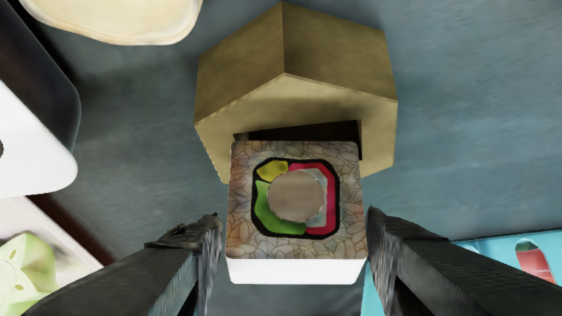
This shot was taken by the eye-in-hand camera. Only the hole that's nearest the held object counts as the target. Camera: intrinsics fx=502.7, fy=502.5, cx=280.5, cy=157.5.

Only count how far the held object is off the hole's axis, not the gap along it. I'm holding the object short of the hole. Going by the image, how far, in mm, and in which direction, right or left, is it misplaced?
2.5 mm, left
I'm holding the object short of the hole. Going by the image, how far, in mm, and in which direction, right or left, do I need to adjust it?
2.5 mm, right
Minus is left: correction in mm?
2.5 mm
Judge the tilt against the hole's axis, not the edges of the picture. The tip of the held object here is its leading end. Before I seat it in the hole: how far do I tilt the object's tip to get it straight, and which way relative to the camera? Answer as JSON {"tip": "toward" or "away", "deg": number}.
{"tip": "away", "deg": 1.8}
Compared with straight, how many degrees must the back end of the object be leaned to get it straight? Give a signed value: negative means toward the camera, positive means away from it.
-1.8°
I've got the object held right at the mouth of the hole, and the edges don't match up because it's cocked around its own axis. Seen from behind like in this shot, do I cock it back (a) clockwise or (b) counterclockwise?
b
